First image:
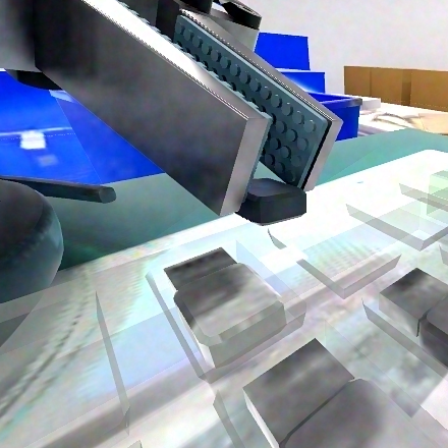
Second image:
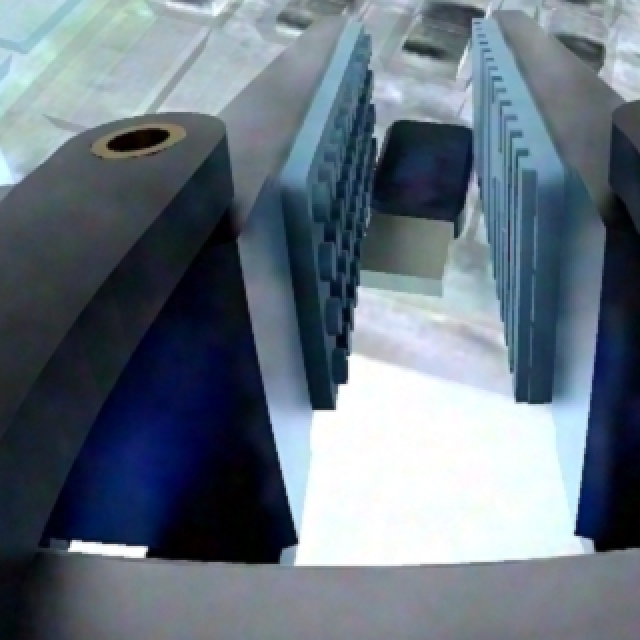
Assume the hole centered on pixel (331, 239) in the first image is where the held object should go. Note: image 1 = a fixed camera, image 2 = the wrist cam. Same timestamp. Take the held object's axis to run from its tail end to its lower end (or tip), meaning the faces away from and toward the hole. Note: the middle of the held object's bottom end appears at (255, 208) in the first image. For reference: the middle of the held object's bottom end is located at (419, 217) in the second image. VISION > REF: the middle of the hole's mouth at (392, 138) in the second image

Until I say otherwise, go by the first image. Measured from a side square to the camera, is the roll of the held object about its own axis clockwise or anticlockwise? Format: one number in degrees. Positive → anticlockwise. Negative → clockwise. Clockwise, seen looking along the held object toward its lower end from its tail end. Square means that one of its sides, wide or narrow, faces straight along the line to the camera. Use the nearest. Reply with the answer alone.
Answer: 29

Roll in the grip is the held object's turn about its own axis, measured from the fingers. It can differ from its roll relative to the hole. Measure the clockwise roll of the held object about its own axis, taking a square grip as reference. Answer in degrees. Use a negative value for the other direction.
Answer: 11

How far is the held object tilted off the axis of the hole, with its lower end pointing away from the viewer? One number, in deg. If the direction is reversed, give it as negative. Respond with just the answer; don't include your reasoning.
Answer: -7

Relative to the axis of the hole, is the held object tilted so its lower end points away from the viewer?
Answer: No

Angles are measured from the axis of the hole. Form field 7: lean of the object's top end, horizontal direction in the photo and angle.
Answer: Right, 5°

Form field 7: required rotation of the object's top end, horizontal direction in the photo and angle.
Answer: Left, 5°

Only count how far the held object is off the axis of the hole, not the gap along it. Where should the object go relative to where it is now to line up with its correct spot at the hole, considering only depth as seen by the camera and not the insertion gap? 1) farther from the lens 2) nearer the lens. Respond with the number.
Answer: 2

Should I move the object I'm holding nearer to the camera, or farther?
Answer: I should move it nearer.

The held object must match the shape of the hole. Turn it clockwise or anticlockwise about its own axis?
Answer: Clockwise
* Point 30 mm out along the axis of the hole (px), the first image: (324, 124)
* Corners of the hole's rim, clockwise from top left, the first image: (264, 229), (323, 208), (405, 251), (343, 289)
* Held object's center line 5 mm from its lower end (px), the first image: (254, 190)
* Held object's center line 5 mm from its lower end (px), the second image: (417, 196)
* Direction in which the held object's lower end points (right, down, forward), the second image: [-0.01, 0.62, 0.79]
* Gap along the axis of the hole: 5.4 mm
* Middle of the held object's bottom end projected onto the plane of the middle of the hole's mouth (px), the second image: (415, 239)
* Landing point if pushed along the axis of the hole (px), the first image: (258, 225)
